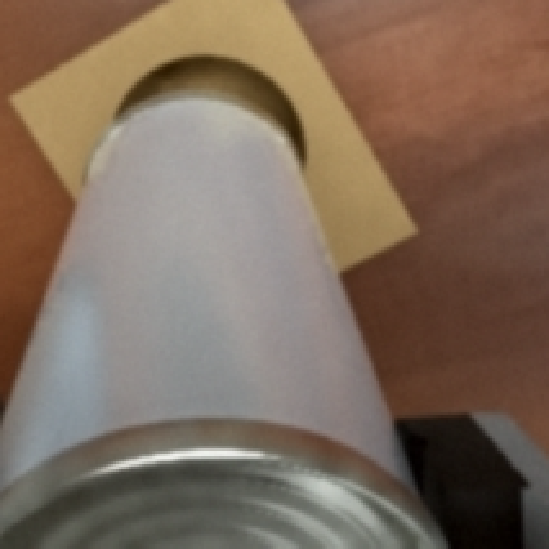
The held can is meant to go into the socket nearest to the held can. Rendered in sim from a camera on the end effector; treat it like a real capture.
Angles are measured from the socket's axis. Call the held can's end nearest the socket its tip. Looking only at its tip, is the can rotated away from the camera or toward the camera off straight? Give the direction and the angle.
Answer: Toward the camera, 6°
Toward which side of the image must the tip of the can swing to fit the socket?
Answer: Right
